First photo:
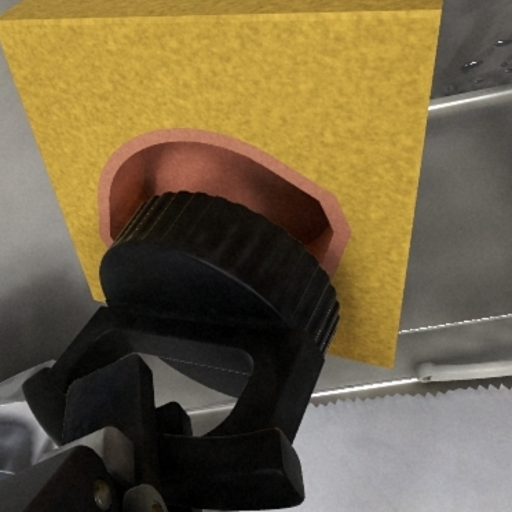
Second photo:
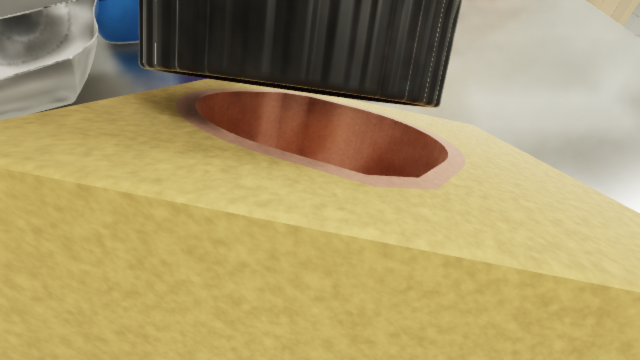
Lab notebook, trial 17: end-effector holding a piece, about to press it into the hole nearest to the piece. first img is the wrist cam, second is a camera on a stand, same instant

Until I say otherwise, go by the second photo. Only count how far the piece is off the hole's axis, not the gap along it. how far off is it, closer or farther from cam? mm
closer, 8 mm
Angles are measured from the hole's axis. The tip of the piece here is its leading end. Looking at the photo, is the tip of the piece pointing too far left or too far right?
It's pointing too far right.
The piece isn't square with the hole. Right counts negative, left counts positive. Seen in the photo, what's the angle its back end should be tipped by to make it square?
-4°
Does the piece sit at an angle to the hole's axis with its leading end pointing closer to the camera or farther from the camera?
Closer
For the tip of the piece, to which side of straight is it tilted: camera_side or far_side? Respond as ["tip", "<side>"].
["tip", "camera_side"]
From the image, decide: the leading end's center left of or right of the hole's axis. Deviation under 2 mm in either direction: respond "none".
Left
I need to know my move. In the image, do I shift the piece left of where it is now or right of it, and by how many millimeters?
Right of it, 9 mm
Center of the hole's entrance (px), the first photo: (208, 234)
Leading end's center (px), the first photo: (227, 275)
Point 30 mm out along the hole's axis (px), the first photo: (171, 306)
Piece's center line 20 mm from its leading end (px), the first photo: (197, 326)
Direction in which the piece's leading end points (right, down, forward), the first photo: [0.51, -0.65, 0.57]
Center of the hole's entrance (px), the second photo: (326, 119)
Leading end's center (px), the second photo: (297, 90)
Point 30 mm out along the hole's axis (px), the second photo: (350, 2)
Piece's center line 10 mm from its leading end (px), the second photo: (302, 48)
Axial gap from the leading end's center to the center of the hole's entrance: 8 mm
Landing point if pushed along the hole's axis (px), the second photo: (293, 119)
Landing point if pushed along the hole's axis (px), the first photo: (235, 258)
